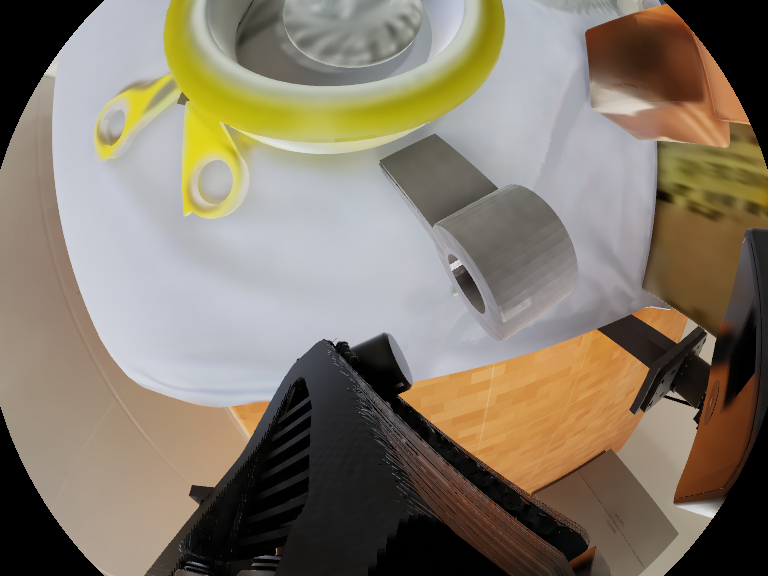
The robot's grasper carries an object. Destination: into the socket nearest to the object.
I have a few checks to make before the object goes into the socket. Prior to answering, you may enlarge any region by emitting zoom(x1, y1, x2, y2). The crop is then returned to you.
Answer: zoom(350, 210, 560, 420)
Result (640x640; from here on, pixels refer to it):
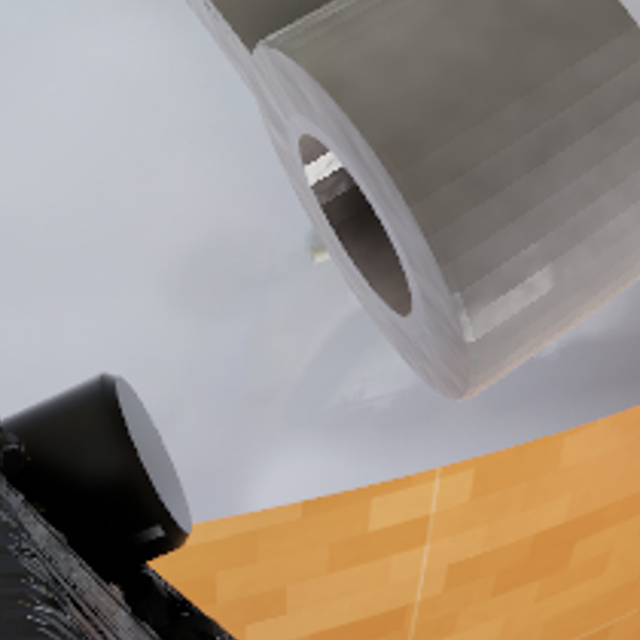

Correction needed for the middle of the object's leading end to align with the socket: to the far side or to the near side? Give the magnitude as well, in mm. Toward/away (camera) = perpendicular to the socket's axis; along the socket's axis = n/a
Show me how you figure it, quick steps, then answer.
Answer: Leading end at [155, 453], socket at [354, 226]
Gap along the axis ≈ 26.8 mm
Pushed straight in, it lands at [404, 307]
Its miss has a component of 2.2 px to the near side
Scale that way ≈ 2.32 px/mm
Offset = 2.2 / 2.32 = 0.9 mm
Answer: Far side, 0.9 mm

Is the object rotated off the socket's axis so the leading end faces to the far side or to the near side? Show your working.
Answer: If it were straight, the object would be seen about 97° from end-on
It's seen about 99° from end-on
Its back end leans 99 - 97 = 2° to the far side, so its leading end points to the near side
Answer: Near side

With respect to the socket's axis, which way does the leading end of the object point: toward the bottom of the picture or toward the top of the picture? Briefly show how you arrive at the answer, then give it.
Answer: Leading end at [155, 453]
10 mm back along its center line: [59, 496]
If it were straight, that would be at [61, 503]
The difference has a component of 7.5 px toward the top of the picture
At about 10.53 px/mm, that's 7.5 / 10.53 = 0.7 mm
Its back end leans asin(0.7 / 10) = 4° that way, so its leading end points toward the bottom of the picture
Answer: Down

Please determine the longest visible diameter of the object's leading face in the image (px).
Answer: 193 px

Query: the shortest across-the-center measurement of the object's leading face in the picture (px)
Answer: 31 px

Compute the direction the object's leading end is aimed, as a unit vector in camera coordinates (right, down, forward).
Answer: [0.89, -0.44, -0.10]

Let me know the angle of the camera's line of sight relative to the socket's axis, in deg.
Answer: 77 deg

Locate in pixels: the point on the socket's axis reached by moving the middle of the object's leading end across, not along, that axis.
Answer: [108, 369]
